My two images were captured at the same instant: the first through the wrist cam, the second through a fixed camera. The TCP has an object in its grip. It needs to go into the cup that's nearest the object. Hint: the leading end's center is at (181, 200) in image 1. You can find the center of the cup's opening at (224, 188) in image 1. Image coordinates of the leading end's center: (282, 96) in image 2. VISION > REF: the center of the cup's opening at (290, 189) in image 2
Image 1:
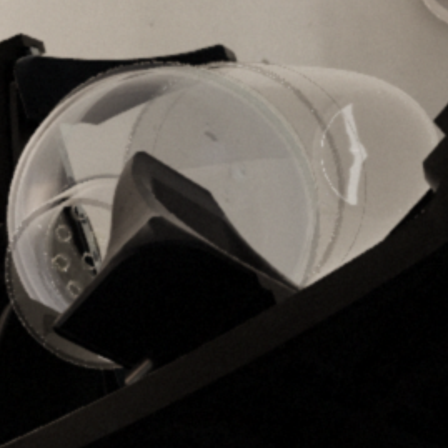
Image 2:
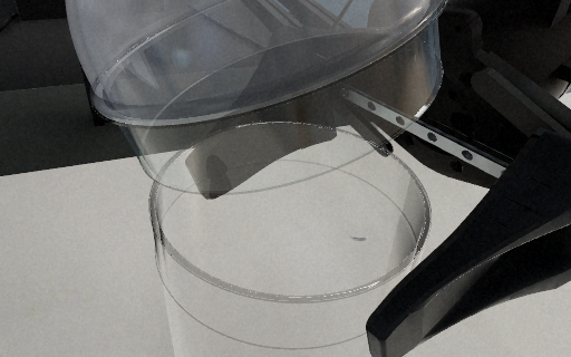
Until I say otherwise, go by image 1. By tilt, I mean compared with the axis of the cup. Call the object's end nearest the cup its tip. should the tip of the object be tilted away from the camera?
no
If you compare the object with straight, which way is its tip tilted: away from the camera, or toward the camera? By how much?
Away from the camera, 15.5 degrees
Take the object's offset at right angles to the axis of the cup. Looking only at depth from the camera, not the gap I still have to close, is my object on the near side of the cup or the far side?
It's on the near side.
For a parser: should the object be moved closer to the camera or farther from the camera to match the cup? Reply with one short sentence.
It should be moved farther from the camera.
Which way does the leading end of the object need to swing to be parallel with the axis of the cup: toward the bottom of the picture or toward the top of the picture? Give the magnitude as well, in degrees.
10.8° down
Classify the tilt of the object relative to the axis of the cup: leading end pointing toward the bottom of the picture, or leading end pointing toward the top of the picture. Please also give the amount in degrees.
10.8° up
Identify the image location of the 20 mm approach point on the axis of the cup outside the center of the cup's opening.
(192, 195)
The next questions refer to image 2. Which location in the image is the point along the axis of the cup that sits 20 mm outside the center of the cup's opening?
(294, 135)
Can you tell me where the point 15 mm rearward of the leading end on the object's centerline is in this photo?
(265, 42)
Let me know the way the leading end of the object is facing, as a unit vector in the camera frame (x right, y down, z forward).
[0.28, 0.78, 0.56]
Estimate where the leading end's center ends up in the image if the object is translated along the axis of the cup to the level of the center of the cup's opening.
(278, 192)
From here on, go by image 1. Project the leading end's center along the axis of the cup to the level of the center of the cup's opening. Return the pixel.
(235, 188)
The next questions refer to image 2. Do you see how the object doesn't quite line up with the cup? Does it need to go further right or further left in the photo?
It needs to go further right.
